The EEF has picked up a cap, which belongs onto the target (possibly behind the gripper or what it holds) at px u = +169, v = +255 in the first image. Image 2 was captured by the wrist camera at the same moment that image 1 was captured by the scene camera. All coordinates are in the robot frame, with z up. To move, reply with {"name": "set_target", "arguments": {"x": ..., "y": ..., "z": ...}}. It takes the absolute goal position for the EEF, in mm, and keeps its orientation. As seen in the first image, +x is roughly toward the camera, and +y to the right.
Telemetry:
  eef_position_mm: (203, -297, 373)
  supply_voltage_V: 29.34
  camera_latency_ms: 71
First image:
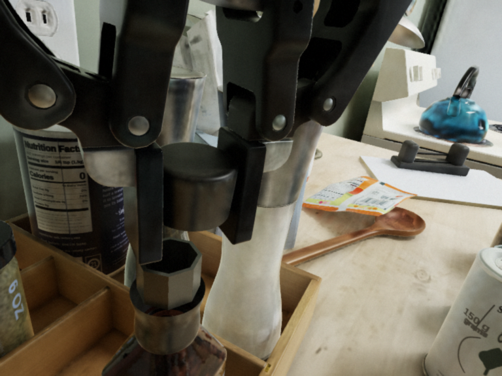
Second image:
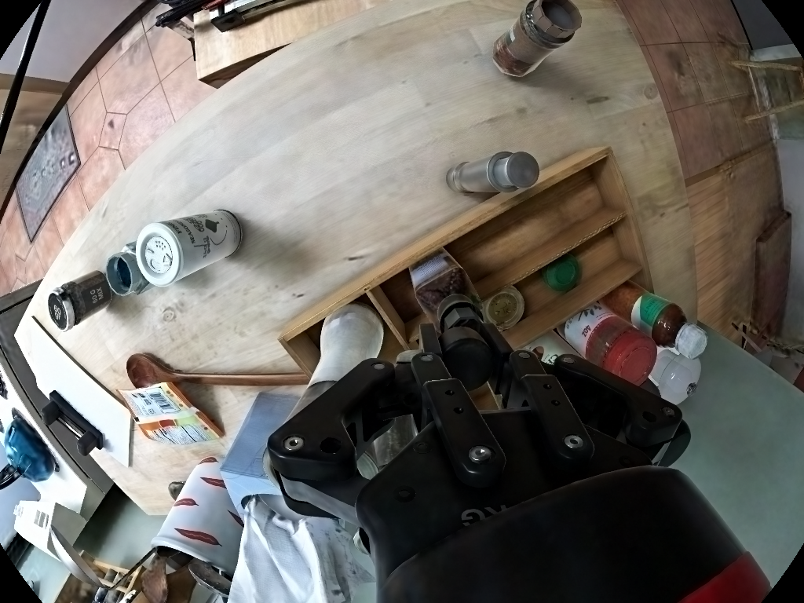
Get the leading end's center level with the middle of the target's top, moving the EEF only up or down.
{"name": "set_target", "arguments": {"x": 203, "y": -297, "z": 356}}
